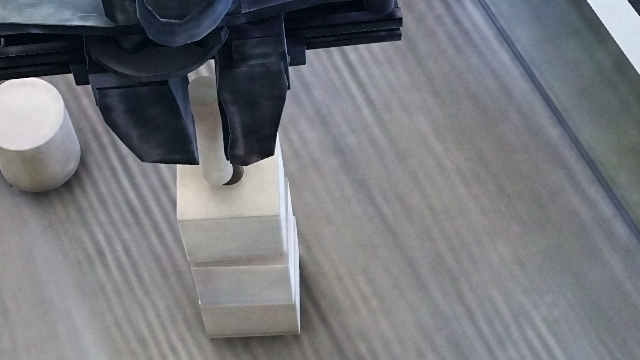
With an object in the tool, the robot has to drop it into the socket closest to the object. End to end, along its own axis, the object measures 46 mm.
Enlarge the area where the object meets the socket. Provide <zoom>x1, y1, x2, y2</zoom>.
<zoom>140, 100, 270, 230</zoom>
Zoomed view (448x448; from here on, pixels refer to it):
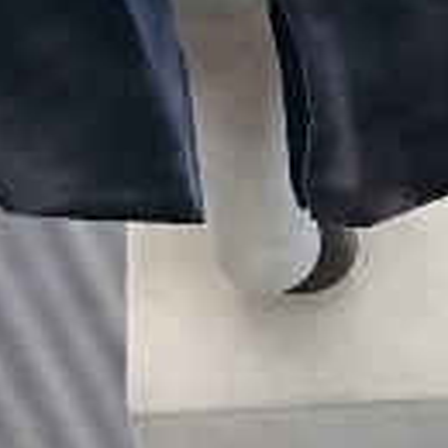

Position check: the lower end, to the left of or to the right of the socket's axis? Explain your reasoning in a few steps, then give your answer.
Lower end at (267, 249), socket at (300, 244)
Gap along the axis ≈ 4.0 mm
Pushed straight in, it lands at (272, 273)
Its miss has a component of 33.5 px to the left
Scale that way ≈ 12.19 px/mm
Offset = 33.5 / 12.19 = 2.7 mm
Answer: left

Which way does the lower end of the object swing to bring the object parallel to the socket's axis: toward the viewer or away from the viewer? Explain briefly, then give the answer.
If it were straight, the object would be seen about 30° from end-on
It's seen about 27° from end-on
Its rear end leans 30 - 27 = 3° toward the viewer, so its lower end points away from the viewer
Answer: toward

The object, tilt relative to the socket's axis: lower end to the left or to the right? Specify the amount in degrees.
left, 1°

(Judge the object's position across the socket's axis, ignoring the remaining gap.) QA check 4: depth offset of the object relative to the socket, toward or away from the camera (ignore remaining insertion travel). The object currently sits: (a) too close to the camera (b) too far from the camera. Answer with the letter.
a

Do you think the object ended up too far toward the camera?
Yes

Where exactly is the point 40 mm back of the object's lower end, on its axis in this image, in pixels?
(227, 8)

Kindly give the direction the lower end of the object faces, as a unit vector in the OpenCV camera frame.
[0.01, 0.44, 0.90]
